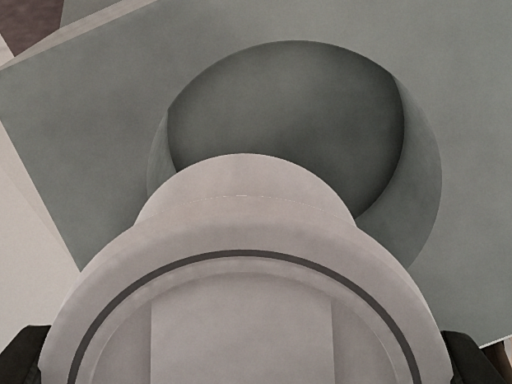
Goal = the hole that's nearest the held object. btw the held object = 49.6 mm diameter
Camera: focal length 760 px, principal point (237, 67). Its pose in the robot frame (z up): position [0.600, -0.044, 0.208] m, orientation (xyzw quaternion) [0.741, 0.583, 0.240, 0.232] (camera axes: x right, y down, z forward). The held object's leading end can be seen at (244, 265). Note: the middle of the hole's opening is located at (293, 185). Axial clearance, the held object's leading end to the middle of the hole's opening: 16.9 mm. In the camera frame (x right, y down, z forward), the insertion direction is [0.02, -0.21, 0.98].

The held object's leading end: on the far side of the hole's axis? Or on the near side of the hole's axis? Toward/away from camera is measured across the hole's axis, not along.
far side
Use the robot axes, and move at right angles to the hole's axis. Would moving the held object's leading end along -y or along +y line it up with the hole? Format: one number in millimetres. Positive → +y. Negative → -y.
10
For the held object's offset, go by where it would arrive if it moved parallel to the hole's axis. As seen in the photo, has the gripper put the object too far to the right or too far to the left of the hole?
It has put it too far to the left.
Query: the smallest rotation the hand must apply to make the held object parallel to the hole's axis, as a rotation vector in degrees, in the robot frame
[0, 0, 0]
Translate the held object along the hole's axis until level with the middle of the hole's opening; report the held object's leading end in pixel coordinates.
(245, 223)
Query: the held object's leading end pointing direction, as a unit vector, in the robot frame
[0.46, -0.01, -0.89]
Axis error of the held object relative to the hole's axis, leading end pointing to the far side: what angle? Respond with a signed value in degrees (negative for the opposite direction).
0.1
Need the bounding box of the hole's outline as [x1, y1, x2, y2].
[147, 41, 441, 319]
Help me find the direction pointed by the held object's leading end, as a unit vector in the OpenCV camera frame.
[0.01, -0.21, 0.98]
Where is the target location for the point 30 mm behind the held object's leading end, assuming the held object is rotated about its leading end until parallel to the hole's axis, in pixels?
(242, 374)
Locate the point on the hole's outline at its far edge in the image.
(300, 319)
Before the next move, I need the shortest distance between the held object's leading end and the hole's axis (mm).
12 mm
